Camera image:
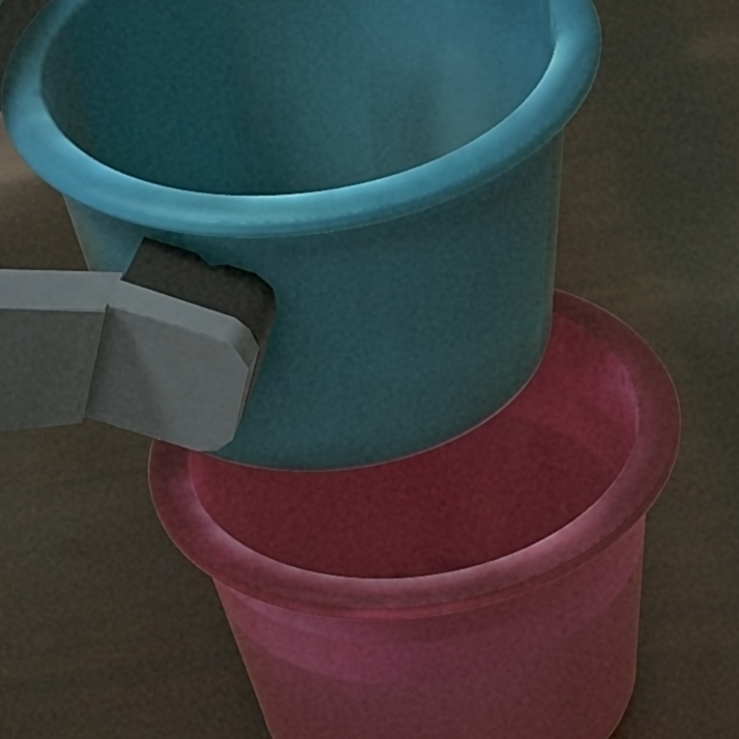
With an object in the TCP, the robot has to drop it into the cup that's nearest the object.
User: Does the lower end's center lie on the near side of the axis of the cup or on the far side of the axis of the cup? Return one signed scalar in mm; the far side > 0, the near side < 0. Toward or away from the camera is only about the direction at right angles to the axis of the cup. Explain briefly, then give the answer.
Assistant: Lower end at [337, 342], cup at [411, 427]
Gap along the axis ≈ 10.3 mm
Pushed straight in, it lands at [347, 403]
Its miss has a component of 33.0 px to the far side
Scale that way ≈ 4.61 px/mm
Offset = 33.0 / 4.61 = 7.2 mm
Answer: 7.2
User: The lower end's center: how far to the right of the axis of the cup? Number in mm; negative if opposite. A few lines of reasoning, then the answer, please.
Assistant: Lower end at [337, 342], cup at [411, 427]
Gap along the axis ≈ 10.3 mm
Pushed straight in, it lands at [347, 403]
Its miss has a component of 59.2 px left
Scale that way ≈ 7.53 px/mm
Offset = 59.2 / 7.53 = 7.9 mm
Answer: -7.9
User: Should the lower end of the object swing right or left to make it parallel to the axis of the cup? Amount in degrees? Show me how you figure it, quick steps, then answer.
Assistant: Lower end at [337, 342]
30 mm back along its center line: [312, 152]
If it were straight, that would be at [307, 154]
The difference has a component of 5.0 px right
At about 7.88 px/mm, that's 5.0 / 7.88 = 0.6 mm
Its rear end leans asin(0.6 / 30) = 1° that way, so its lower end points left
Answer: 1° right
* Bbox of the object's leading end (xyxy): [125, 219, 551, 476]
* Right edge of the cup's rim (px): [637, 392]
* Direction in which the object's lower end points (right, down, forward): [0.11, 0.78, 0.61]
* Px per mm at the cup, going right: 7.6
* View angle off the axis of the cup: 52°
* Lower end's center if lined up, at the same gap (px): [402, 365]
